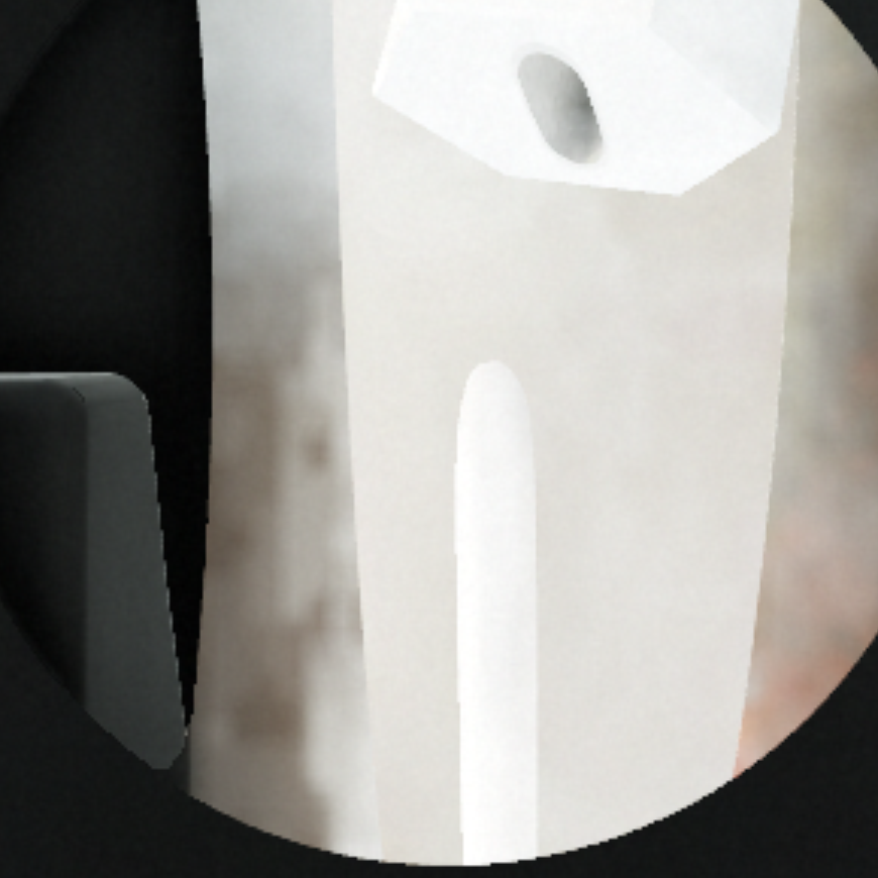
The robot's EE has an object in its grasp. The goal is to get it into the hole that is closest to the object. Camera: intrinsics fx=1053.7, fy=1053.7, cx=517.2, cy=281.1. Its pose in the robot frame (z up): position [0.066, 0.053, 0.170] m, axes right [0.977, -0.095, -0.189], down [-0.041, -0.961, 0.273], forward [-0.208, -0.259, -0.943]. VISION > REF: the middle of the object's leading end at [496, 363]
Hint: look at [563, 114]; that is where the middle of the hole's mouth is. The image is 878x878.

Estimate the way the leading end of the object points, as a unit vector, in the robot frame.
[-0.03, 0.86, -0.51]

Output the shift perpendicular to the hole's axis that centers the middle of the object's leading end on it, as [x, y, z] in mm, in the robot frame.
[7.0, 10.7, 18.4]

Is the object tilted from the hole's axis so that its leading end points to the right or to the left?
left

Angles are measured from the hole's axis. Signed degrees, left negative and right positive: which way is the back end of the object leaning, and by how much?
+13°

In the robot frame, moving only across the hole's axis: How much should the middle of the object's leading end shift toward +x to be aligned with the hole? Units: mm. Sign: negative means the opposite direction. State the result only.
7

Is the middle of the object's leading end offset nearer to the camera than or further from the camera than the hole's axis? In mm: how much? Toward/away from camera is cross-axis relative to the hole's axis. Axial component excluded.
further, 22 mm

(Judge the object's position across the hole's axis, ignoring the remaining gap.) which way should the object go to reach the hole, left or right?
right

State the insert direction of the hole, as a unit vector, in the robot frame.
[0.19, 0.82, -0.55]
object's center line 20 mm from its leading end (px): [499, 558]
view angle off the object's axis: 79°
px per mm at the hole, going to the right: 11.0
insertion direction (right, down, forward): [0.21, -0.94, 0.27]
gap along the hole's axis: 19 mm
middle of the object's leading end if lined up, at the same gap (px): [519, 318]
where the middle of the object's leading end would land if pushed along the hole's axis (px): [534, 195]
